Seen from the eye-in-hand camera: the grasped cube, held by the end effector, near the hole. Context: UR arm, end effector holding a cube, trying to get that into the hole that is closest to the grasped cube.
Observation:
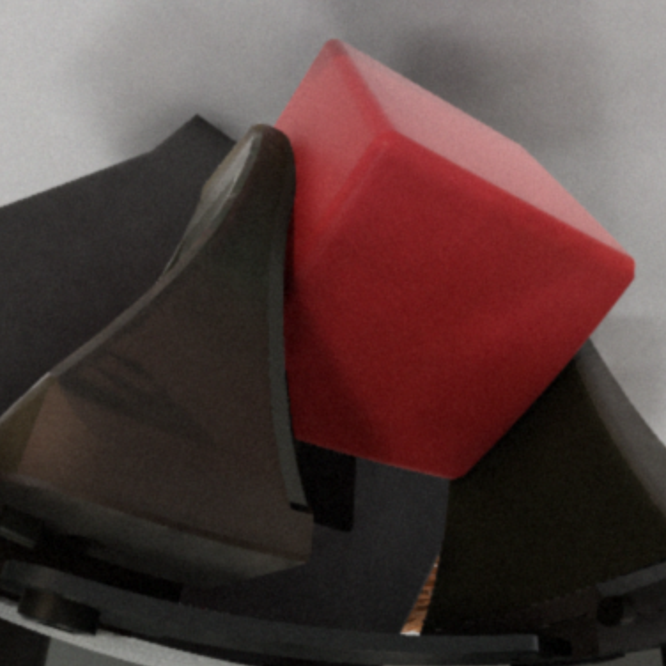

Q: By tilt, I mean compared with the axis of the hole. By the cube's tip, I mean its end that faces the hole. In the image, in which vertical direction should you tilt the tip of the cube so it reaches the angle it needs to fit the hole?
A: Up
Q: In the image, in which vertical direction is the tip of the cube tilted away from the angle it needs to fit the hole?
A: Down
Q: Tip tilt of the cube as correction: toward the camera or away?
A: As correction, the tip should be tilted 8° away from the camera.
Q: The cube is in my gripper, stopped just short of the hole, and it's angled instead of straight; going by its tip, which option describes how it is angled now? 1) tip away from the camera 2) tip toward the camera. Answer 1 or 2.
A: 2
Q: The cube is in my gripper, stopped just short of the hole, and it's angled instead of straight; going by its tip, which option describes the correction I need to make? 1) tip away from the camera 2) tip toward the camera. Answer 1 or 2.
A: 1
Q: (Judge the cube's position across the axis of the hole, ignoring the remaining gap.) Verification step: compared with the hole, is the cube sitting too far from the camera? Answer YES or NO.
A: NO
